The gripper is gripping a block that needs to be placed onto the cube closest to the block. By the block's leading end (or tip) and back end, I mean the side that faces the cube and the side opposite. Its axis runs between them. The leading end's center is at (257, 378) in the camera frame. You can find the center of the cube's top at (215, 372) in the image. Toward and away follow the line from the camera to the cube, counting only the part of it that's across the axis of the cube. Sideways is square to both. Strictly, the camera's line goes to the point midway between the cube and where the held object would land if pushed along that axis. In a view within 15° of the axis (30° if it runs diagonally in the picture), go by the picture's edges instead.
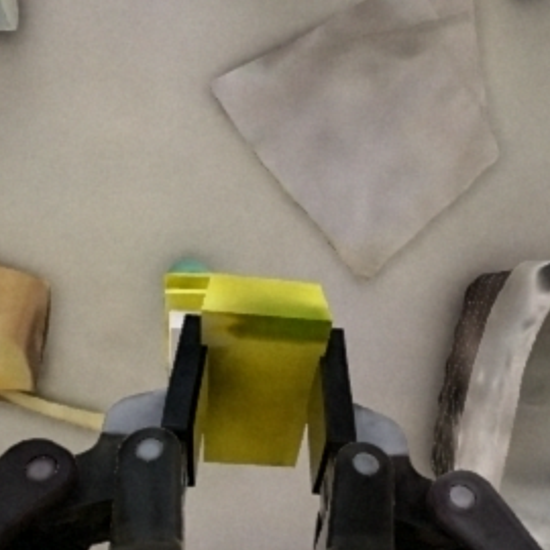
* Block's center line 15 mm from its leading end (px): (257, 403)
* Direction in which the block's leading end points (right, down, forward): [-0.06, -0.44, 0.90]
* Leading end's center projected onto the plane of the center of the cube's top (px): (248, 363)
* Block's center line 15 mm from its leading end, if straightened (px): (266, 395)
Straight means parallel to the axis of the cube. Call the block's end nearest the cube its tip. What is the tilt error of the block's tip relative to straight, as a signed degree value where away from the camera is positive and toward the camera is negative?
-5°
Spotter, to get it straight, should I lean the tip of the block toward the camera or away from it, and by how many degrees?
Away from the camera, 5°
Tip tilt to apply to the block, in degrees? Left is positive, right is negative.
+12°
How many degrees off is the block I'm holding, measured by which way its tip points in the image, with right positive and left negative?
12°
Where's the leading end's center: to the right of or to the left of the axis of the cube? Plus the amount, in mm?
11.1 mm right
